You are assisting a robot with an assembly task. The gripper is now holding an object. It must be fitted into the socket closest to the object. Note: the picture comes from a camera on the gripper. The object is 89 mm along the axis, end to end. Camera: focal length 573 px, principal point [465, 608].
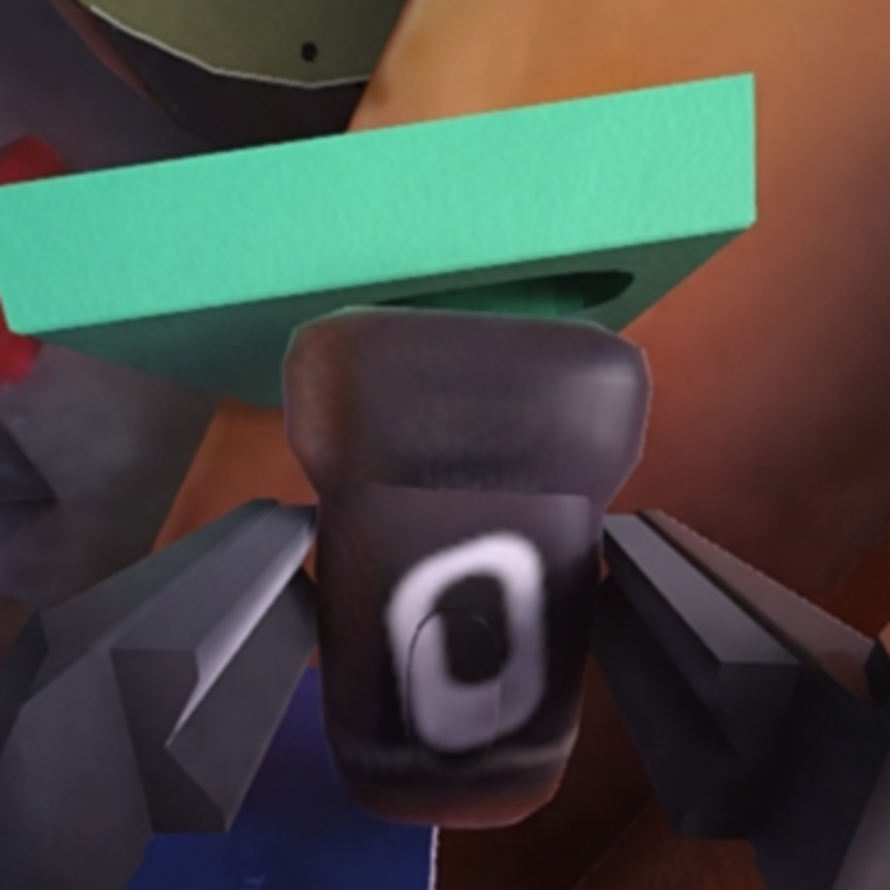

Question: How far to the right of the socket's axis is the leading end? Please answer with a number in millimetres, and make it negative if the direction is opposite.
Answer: -0.6
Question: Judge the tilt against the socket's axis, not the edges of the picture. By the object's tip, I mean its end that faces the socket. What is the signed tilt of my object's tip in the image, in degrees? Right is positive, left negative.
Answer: 11°
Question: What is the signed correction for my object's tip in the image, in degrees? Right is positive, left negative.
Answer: -11°
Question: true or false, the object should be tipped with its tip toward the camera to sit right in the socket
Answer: false
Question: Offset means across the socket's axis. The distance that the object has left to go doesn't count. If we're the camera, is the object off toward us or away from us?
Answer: toward us
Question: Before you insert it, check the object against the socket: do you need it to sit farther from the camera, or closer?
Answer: Farther
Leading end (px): [471, 318]
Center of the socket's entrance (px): [473, 310]
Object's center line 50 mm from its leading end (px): [455, 627]
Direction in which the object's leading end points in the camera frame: [0.06, -0.93, -0.37]
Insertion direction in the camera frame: [-0.14, -0.96, -0.24]
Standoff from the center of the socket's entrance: 6.9 mm
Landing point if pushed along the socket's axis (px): [464, 266]
